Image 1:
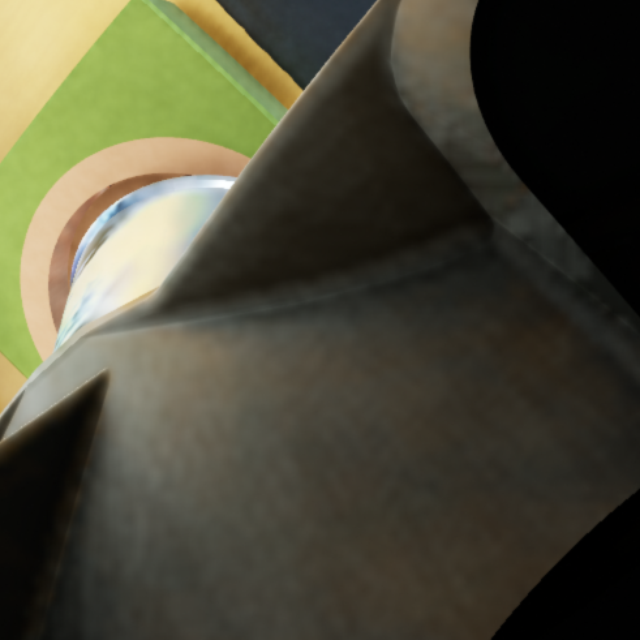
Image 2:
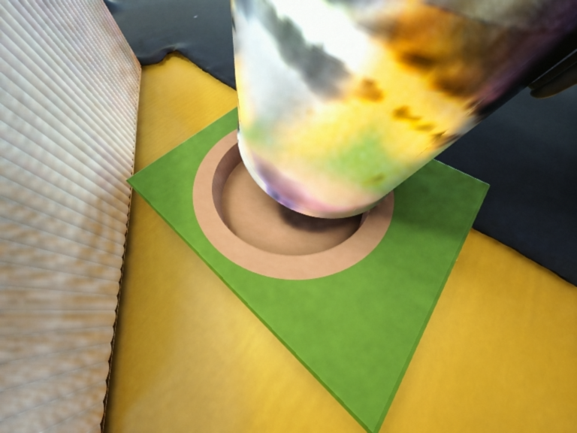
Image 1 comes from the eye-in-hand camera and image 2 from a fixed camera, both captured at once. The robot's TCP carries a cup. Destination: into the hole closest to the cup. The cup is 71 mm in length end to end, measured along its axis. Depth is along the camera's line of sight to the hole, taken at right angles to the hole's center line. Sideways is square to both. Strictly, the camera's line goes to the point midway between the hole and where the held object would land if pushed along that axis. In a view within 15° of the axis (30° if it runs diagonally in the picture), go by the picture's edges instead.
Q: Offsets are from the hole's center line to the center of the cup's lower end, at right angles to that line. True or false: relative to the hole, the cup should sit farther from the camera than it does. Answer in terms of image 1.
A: True

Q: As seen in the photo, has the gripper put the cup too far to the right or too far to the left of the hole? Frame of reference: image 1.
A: It has put it too far to the right.

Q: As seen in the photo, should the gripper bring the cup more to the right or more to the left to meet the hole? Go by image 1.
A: It should bring it more to the left.

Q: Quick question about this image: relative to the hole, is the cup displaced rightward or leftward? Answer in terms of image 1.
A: It's displaced rightward.

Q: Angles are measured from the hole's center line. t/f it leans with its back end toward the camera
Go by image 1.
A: false

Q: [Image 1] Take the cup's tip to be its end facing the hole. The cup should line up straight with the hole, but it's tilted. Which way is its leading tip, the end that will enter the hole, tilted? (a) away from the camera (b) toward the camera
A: b

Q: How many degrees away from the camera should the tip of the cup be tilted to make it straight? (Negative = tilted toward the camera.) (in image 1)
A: 9°

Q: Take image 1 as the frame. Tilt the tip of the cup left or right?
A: Right

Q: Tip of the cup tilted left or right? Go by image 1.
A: Left

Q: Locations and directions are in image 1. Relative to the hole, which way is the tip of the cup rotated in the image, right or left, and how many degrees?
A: Left, 13 degrees
